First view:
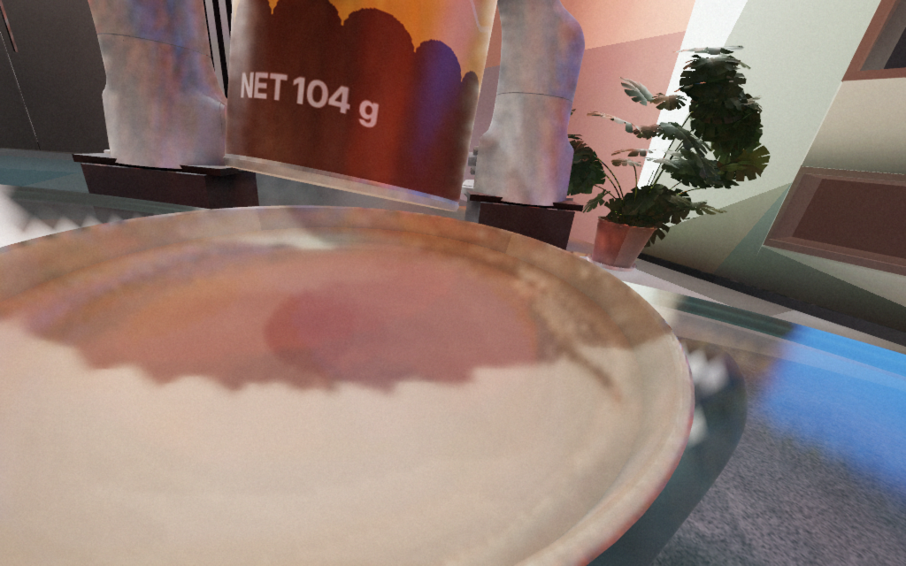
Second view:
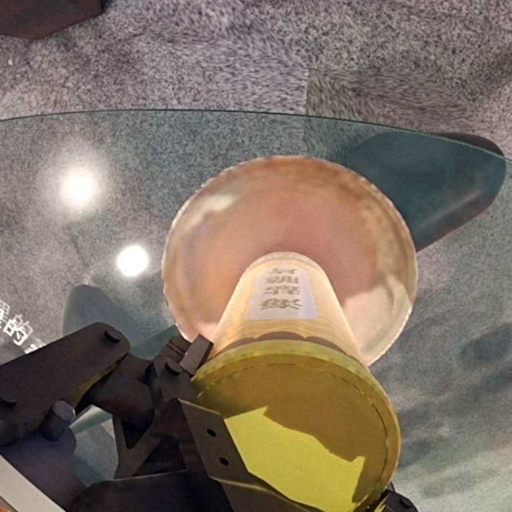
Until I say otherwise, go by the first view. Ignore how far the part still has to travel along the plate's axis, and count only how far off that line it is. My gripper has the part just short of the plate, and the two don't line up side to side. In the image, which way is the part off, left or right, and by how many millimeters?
Left, 1.6 mm

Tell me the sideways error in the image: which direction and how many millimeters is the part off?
Left, 1.6 mm

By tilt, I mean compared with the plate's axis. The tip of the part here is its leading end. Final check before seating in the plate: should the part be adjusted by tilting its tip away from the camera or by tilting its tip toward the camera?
It should be adjusted by tilting its tip 9° away from the camera.

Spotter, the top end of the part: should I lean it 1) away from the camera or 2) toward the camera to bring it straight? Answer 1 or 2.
2

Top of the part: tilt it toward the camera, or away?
Toward

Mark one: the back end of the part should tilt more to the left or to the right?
left

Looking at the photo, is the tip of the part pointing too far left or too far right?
It's pointing too far left.

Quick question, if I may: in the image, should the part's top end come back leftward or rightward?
It should come back 7° leftward.
